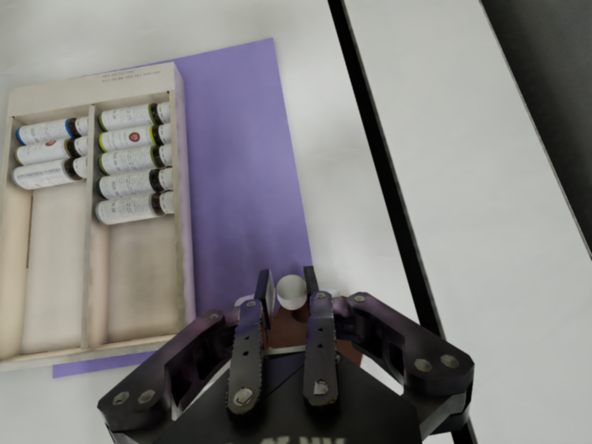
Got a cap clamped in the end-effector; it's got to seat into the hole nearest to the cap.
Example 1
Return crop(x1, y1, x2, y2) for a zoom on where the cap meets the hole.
crop(250, 260, 350, 360)
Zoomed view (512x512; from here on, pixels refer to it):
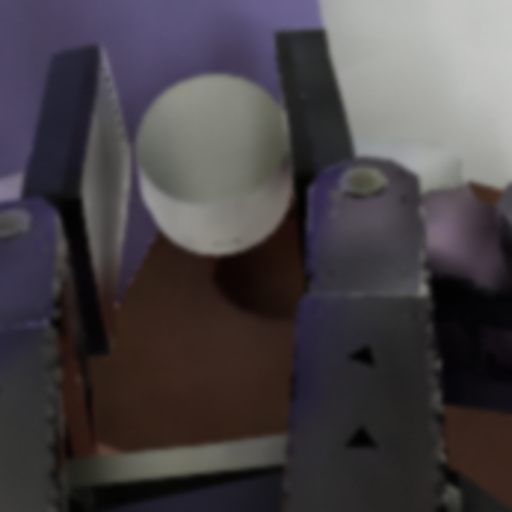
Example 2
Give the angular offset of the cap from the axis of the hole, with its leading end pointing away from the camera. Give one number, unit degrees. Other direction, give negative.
8
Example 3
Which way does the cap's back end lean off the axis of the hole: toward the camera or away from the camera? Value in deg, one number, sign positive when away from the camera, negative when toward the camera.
-8
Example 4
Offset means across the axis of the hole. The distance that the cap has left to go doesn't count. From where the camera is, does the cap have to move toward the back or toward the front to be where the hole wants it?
front
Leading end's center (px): (220, 189)
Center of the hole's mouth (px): (285, 249)
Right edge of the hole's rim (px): (363, 238)
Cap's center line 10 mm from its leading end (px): (214, 150)
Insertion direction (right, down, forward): [0.09, 0.81, 0.58]
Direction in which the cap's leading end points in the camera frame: [0.08, 0.73, 0.68]
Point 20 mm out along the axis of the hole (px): (275, 158)
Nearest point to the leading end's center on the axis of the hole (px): (280, 206)
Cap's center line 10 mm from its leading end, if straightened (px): (213, 143)
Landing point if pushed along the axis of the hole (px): (226, 231)
